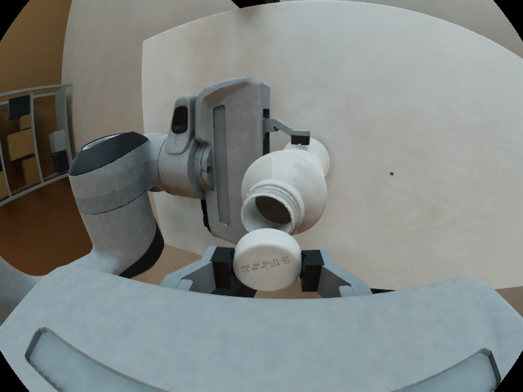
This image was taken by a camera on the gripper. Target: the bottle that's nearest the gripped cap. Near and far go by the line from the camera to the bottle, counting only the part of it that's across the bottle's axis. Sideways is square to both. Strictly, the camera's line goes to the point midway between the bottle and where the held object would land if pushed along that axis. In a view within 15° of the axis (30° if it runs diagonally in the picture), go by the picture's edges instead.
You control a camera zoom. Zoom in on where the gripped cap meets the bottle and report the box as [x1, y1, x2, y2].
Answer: [200, 150, 360, 310]
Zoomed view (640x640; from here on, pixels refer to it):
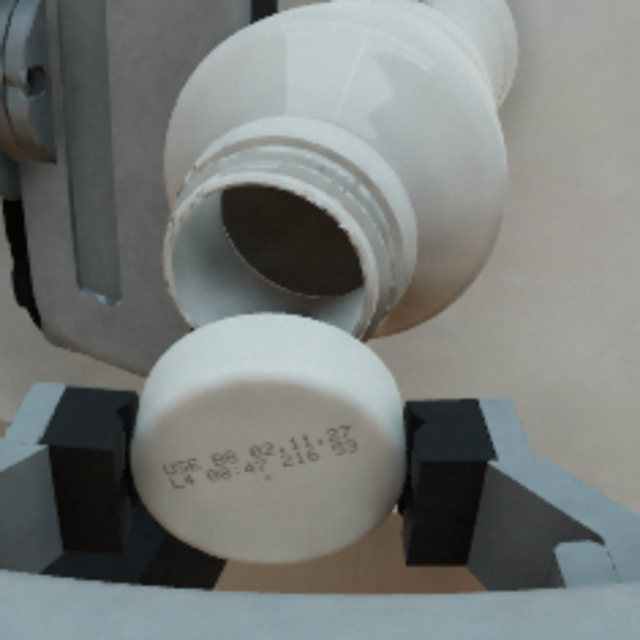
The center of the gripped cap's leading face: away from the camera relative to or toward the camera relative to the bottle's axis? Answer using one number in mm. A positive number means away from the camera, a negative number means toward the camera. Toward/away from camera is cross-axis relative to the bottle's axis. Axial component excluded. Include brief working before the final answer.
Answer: Leading end at [271, 421], bottle at [264, 281]
Gap along the axis ≈ 8.9 mm
Pushed straight on, it lands at [288, 388]
Its miss has a component of 81.3 px away from the camera
Scale that way ≈ 5.35 px/mm
Offset = 81.3 / 5.35 = 15.2 mm
So: +15.2
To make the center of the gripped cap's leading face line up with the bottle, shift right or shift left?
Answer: left
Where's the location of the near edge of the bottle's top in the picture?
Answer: [312, 190]
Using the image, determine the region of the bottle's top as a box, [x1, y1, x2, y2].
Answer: [160, 174, 376, 375]
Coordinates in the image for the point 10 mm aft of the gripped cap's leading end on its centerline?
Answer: [268, 466]
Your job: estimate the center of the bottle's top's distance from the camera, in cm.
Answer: 12.3 cm
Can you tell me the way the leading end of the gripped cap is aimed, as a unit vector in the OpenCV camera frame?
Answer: [0.06, -0.39, 0.92]
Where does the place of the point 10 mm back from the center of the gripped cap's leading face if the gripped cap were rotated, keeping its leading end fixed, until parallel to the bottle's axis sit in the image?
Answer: [249, 463]
